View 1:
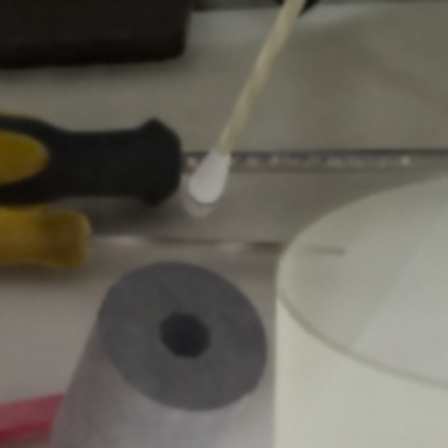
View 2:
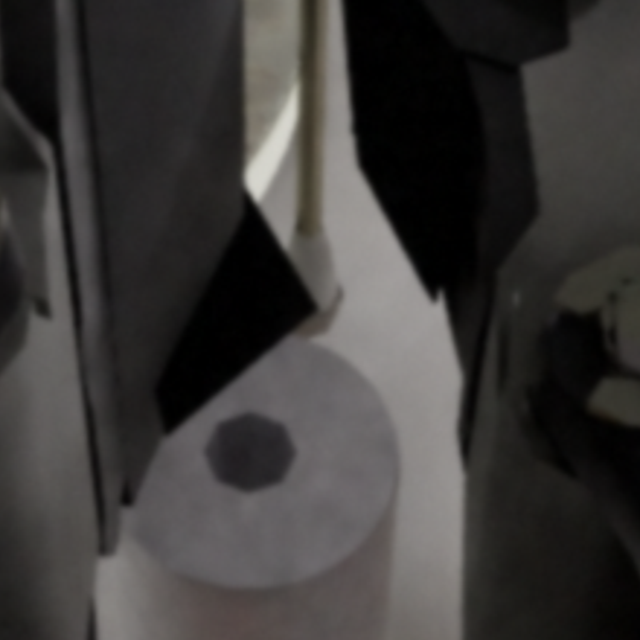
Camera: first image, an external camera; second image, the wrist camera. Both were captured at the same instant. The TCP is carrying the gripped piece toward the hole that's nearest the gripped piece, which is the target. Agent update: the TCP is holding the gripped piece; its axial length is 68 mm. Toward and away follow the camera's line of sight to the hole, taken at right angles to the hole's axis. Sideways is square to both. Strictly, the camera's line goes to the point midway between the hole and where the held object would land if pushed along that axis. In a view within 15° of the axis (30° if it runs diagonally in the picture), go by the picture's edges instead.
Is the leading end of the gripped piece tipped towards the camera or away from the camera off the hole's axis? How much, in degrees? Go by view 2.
towards, 1°
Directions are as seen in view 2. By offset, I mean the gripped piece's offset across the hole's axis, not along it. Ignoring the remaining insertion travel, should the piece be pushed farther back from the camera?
Yes.
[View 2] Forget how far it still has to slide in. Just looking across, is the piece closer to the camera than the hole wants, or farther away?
closer
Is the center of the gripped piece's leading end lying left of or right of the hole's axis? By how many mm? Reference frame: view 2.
right, 5.0 mm
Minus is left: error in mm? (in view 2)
5.0 mm
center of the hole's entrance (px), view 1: (184, 334)
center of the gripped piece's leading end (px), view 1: (194, 209)
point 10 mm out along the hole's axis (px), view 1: (203, 299)
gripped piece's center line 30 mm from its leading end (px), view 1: (266, 61)
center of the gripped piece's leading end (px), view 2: (306, 326)
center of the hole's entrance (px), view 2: (250, 452)
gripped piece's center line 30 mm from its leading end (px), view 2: (312, 80)
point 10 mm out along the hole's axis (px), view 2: (249, 392)
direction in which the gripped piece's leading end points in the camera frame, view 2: [0.01, 0.72, 0.70]
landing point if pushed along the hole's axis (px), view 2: (303, 499)
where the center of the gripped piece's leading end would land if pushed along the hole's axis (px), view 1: (144, 317)
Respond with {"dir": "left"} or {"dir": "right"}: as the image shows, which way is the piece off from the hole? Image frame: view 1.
{"dir": "left"}
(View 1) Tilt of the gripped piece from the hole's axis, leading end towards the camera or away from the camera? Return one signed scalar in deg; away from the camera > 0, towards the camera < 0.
1
